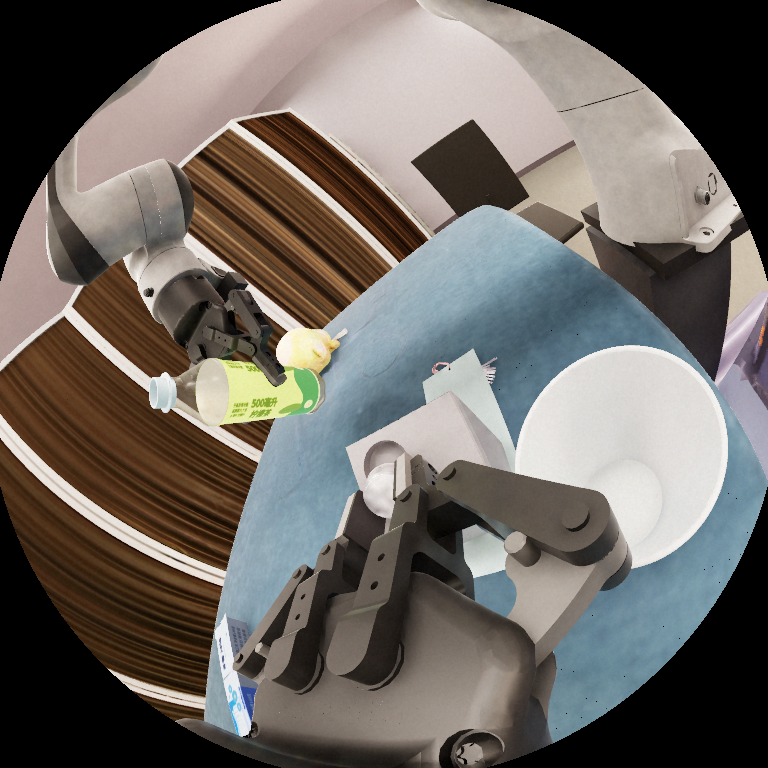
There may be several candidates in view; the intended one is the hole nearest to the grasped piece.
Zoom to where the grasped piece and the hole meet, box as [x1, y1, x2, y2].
[310, 410, 460, 560]
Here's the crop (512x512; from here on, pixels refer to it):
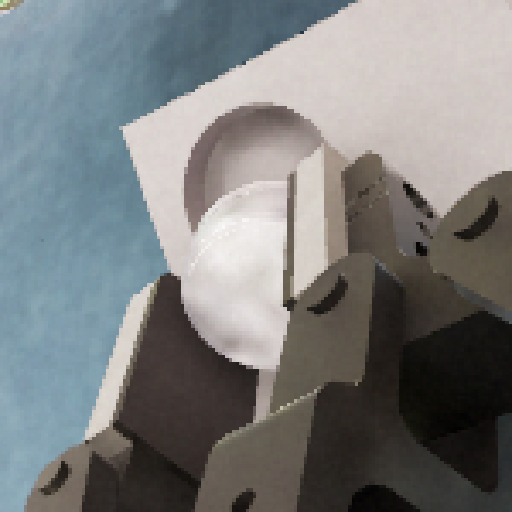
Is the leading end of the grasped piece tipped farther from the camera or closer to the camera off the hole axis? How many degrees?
Farther, 17°
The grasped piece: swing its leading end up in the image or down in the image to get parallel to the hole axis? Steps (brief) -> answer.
Leading end at (280, 260)
10 mm back along its center line: (273, 291)
If it were straight, that would be at (250, 266)
The difference has a component of 27.3 px down in the image
At about 6.68 px/mm, that's 27.3 / 6.68 = 4.1 mm
Its rear end leans asin(4.1 / 10) = 24° that way, so its leading end points up in the image
Answer: Down
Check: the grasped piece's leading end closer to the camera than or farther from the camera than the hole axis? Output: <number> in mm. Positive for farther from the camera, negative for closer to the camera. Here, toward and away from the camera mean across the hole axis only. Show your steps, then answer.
Leading end at (280, 260), hole at (258, 190)
Gap along the axis ≈ 10.1 mm
Pushed straight in, it lands at (308, 255)
Its miss has a component of 42.8 px closer to the camera
Scale that way ≈ 5.35 px/mm
Offset = 42.8 / 5.35 = 8.0 mm
Answer: -8.0
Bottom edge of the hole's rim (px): (267, 278)
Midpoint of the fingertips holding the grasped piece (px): (272, 285)
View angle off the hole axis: 28°
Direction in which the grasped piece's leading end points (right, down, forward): [0.14, -0.11, 0.98]
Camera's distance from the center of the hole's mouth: 16.1 cm
